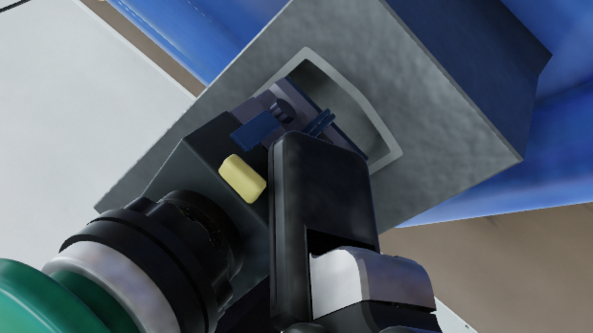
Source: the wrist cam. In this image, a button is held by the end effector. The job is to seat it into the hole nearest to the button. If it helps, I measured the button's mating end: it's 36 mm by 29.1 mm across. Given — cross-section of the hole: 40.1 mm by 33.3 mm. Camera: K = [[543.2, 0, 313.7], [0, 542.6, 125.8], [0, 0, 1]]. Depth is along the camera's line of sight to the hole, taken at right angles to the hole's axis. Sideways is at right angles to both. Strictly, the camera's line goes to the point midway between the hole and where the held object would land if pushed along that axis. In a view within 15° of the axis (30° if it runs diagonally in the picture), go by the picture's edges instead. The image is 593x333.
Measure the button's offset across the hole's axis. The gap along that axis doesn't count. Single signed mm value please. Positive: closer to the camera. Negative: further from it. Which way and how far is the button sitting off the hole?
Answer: 5

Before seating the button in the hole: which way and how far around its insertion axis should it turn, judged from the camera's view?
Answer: clockwise 7°

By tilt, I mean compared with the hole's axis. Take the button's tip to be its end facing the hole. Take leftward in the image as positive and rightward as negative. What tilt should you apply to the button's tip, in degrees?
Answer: 6°

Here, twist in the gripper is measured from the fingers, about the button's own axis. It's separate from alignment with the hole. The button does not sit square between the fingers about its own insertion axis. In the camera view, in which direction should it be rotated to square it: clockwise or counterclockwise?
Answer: Clockwise

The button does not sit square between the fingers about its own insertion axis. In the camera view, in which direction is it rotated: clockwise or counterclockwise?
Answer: Counterclockwise
